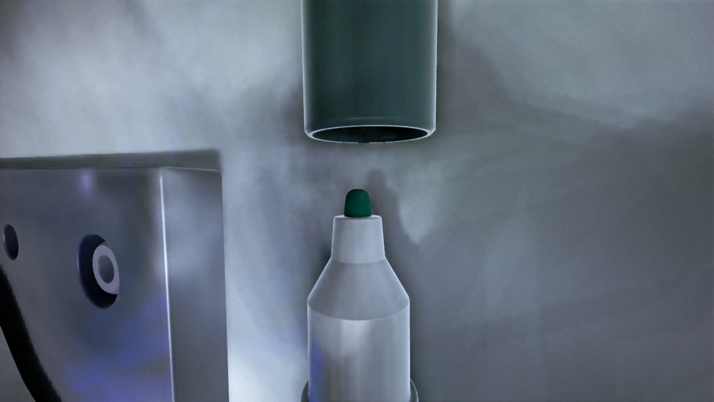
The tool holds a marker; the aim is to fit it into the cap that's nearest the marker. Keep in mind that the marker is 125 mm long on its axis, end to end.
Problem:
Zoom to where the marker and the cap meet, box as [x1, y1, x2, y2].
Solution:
[230, 40, 570, 380]
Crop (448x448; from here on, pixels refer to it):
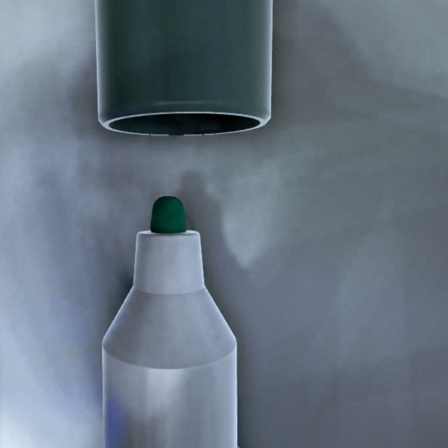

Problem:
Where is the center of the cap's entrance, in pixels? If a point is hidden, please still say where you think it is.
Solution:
(183, 126)

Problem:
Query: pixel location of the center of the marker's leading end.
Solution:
(167, 196)

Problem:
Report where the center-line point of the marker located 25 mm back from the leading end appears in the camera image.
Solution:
(169, 416)

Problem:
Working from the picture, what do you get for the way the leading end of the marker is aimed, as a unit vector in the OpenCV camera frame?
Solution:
[-0.01, -1.00, -0.02]

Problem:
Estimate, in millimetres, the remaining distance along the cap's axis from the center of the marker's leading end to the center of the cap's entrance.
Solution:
7.3 mm

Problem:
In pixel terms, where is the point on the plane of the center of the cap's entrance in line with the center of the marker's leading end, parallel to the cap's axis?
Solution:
(167, 130)

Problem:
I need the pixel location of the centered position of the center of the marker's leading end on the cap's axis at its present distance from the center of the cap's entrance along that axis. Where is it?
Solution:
(183, 197)

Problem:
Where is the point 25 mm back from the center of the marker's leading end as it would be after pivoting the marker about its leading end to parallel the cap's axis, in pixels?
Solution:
(169, 406)

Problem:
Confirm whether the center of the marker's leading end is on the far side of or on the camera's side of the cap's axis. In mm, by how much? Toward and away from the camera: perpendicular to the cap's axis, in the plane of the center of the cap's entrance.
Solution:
Far side, 2.9 mm

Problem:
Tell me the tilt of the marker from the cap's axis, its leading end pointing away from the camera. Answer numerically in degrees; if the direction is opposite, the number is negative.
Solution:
4.2

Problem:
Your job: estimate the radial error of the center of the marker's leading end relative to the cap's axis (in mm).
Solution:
3.4 mm
